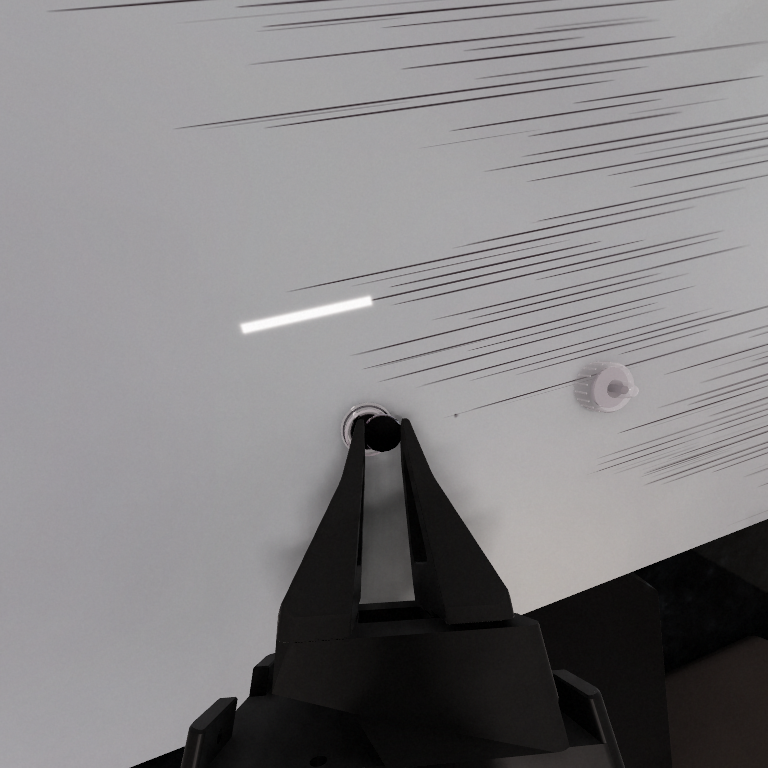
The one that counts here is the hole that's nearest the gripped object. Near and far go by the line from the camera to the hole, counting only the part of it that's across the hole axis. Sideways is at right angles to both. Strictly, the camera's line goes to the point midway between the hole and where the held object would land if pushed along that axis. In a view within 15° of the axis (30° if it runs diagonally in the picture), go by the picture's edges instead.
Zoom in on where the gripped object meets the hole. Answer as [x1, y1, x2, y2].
[320, 360, 450, 490]
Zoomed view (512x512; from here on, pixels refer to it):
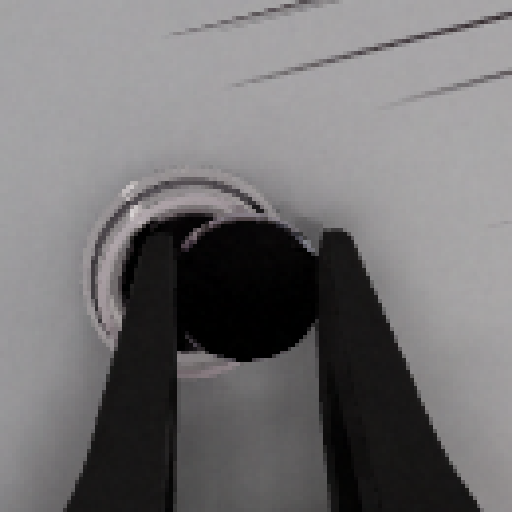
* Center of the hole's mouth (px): (194, 288)
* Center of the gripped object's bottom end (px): (245, 282)
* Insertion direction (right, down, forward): [-0.16, -0.13, 0.98]
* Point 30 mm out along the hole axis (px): (223, 373)
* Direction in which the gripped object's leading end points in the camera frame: [-0.06, -0.19, 0.98]
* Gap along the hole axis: 2.7 mm
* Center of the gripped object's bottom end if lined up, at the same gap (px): (196, 294)
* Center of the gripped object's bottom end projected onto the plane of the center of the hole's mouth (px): (242, 276)
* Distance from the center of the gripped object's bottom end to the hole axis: 6.6 mm
